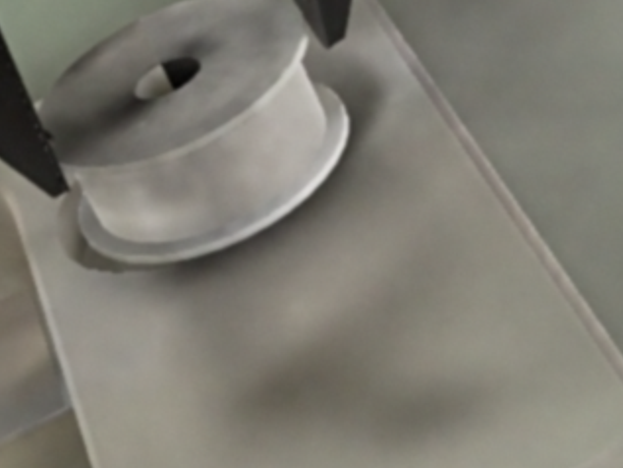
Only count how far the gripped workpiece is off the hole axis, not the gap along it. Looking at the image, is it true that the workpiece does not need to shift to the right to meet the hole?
Yes
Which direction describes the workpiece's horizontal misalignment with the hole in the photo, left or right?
Right
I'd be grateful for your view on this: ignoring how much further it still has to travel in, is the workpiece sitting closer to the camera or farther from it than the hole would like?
closer
